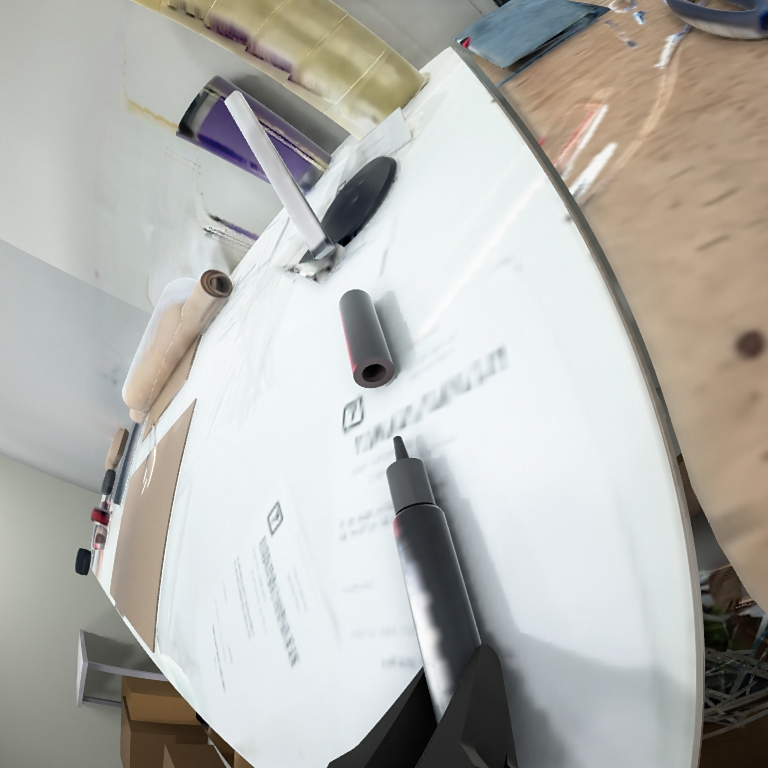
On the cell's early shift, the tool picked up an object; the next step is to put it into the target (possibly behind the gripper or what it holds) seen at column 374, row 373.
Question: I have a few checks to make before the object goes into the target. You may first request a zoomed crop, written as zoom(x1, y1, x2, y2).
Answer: zoom(300, 310, 500, 510)
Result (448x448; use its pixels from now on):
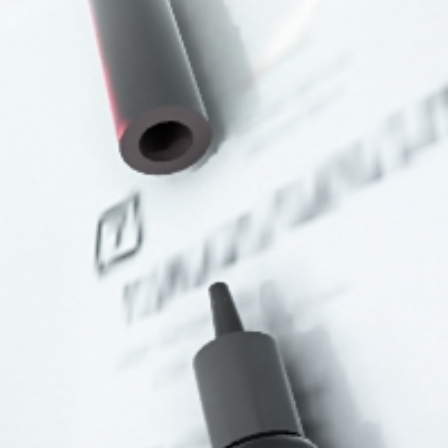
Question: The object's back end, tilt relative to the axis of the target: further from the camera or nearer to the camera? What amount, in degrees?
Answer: 2.9° nearer
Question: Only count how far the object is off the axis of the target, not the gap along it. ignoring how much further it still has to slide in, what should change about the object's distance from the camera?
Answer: make it closer
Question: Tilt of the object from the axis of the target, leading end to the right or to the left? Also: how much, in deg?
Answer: 1.3° right
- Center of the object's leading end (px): x=217, y=286
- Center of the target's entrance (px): x=165, y=141
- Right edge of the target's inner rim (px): x=193, y=134
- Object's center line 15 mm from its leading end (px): x=239, y=373
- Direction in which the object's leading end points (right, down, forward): [-0.17, -0.67, 0.72]
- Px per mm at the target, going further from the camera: 4.4
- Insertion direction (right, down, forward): [-0.20, -0.70, 0.69]
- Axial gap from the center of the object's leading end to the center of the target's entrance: 28.8 mm
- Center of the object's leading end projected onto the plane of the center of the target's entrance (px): x=178, y=147
